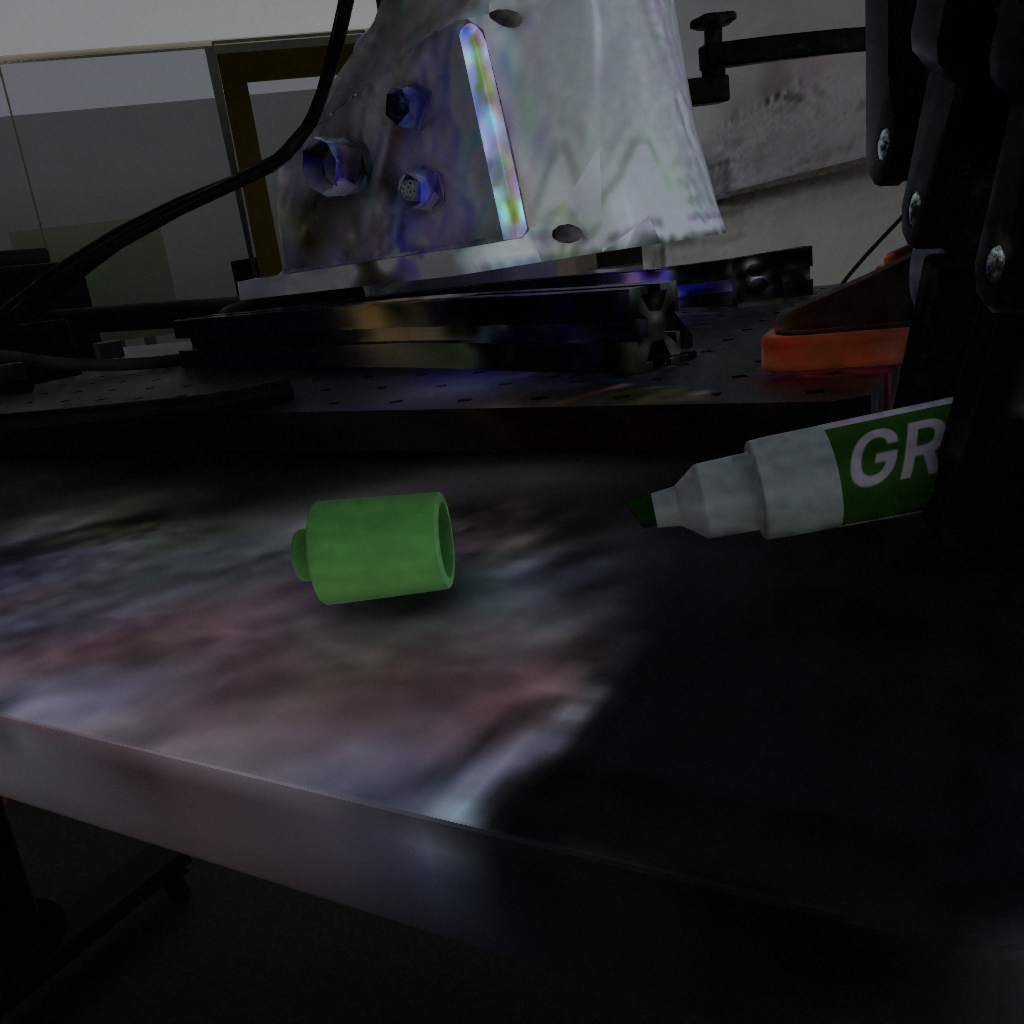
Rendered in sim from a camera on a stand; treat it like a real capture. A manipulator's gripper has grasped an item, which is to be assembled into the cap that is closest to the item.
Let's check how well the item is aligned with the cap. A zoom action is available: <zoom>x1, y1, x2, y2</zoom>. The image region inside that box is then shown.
<zoom>360, 270, 890, 800</zoom>
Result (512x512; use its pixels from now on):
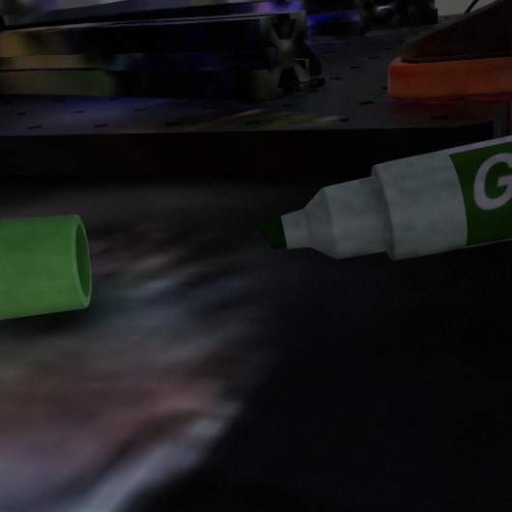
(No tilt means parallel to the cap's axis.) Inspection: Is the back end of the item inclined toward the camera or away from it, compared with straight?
The back end is inclined 3° toward the camera.
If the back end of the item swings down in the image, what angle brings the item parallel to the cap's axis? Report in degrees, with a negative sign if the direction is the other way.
5
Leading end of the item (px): [258, 234]
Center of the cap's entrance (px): [83, 260]
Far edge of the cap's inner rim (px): [88, 260]
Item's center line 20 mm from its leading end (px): [372, 211]
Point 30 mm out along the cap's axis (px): [247, 243]
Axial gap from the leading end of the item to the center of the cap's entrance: 32.0 mm
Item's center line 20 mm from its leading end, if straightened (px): [373, 222]
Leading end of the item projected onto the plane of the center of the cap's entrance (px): [80, 253]
